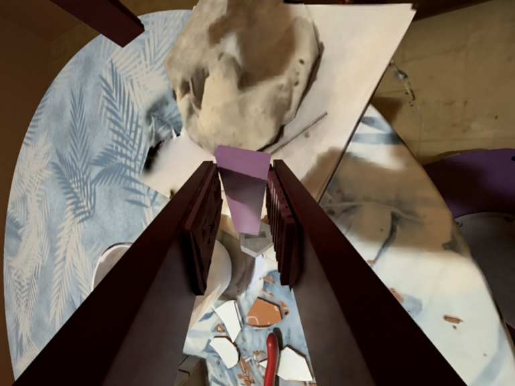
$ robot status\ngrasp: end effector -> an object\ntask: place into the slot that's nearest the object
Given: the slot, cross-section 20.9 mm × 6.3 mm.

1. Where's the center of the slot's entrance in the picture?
x=255, y=234
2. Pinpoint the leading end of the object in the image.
x=247, y=230
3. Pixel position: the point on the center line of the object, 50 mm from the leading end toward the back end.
x=246, y=208
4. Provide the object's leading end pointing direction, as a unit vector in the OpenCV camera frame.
[-0.04, 0.45, 0.89]
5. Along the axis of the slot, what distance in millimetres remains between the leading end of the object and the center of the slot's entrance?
Hard to tell when looking along the axis: about 18 to 38 mm. A look from the side would settle it.
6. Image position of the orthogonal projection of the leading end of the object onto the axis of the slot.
x=256, y=227
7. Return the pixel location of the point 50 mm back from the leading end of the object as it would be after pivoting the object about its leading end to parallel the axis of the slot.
x=245, y=209
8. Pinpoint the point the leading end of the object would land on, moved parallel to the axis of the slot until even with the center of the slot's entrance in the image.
x=247, y=237
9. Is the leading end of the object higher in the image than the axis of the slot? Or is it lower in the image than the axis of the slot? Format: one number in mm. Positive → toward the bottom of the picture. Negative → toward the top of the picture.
2.4
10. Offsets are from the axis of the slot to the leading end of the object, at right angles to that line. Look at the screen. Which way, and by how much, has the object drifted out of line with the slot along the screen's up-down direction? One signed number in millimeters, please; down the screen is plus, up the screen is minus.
+2.4 mm
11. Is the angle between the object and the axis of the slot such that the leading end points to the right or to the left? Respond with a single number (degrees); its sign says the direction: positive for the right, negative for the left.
-0.2
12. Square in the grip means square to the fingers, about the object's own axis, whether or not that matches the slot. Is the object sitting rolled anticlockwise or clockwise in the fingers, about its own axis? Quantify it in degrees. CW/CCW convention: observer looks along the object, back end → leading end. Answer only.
Clockwise, 13.3 degrees
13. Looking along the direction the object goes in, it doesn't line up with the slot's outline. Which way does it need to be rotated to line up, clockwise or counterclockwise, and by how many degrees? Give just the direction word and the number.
counterclockwise 14.9
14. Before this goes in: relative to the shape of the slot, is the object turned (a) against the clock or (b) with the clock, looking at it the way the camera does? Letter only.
b
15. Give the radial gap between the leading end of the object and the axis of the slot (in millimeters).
8.0 mm
